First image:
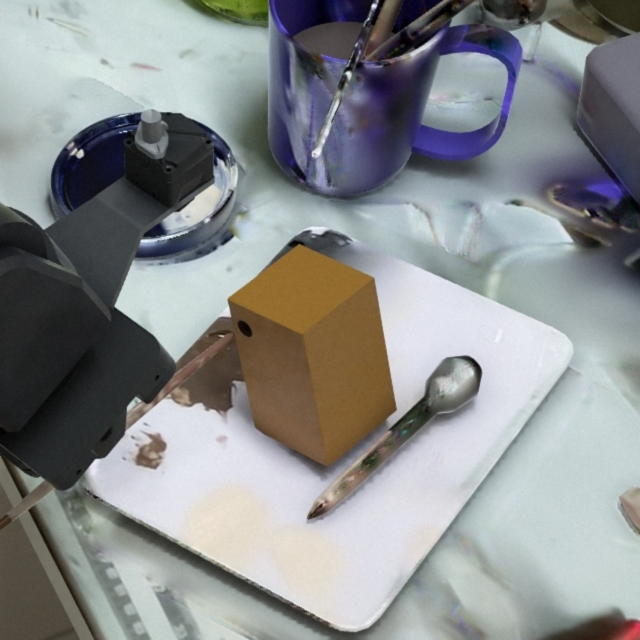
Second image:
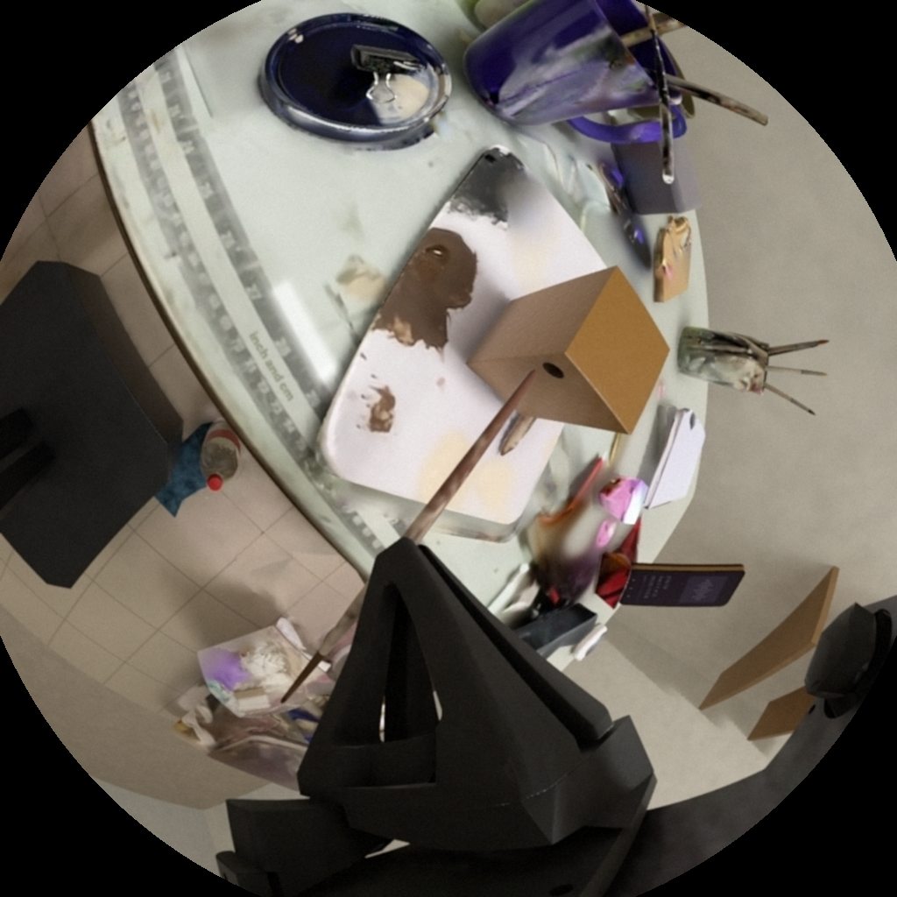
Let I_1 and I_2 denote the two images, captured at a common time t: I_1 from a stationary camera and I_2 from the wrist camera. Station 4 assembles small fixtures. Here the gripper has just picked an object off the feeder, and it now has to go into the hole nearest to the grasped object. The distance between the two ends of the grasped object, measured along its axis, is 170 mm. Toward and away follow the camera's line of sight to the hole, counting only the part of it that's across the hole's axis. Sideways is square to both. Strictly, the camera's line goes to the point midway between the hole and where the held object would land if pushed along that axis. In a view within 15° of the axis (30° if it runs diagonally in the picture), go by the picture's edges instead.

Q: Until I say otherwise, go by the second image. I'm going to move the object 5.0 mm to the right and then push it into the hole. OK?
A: No. Swing the object's rear end 2 degrees to the right and 2 degrees toward the viewer, pivoting on its leading end. Then make that move, and guide it straight in.
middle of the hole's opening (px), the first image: (244, 328)
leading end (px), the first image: (232, 334)
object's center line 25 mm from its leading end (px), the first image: (190, 368)
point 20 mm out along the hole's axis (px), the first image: (211, 354)
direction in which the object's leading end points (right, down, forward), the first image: [0.68, -0.57, 0.47]
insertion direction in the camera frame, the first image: [0.68, -0.53, 0.51]
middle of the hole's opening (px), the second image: (553, 370)
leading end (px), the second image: (535, 370)
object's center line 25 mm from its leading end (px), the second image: (492, 429)
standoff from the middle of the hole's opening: 3.7 mm
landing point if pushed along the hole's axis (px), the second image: (540, 362)
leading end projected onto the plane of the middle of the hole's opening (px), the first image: (238, 329)
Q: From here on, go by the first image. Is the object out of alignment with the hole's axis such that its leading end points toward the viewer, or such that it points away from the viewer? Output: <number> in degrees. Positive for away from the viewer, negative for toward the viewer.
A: -3
